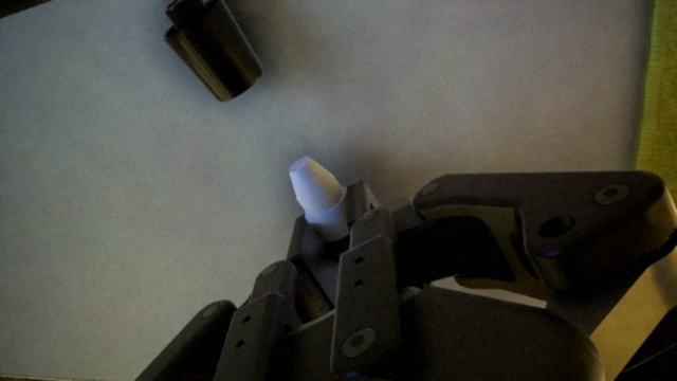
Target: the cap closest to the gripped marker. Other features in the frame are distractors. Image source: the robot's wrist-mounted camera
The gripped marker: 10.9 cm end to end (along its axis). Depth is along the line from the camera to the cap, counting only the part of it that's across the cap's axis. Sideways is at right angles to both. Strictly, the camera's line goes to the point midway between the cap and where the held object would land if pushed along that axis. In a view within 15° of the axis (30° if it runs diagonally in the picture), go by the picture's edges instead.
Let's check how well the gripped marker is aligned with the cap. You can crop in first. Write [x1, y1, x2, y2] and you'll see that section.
[140, 50, 400, 310]
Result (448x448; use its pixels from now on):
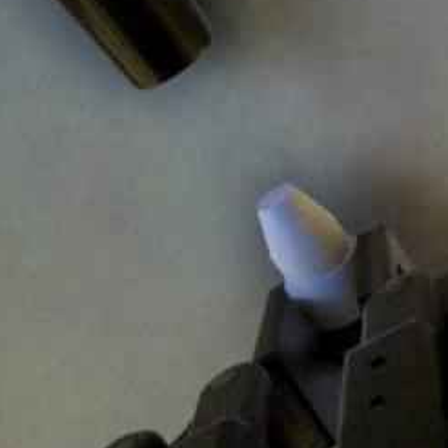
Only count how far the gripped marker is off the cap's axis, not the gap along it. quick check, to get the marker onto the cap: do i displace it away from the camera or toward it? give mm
away from the camera, 3.2 mm
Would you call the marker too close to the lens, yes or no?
Yes
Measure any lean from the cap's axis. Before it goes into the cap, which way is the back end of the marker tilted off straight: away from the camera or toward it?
The back end is tilted 6.5° toward the camera.
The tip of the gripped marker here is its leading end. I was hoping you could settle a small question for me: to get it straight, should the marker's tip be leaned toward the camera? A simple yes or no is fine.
Yes
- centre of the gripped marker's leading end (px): (274, 197)
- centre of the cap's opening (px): (173, 59)
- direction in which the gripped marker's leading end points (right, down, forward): [-0.50, -0.75, -0.43]
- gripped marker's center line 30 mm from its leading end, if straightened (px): (351, 301)
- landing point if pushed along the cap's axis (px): (177, 64)
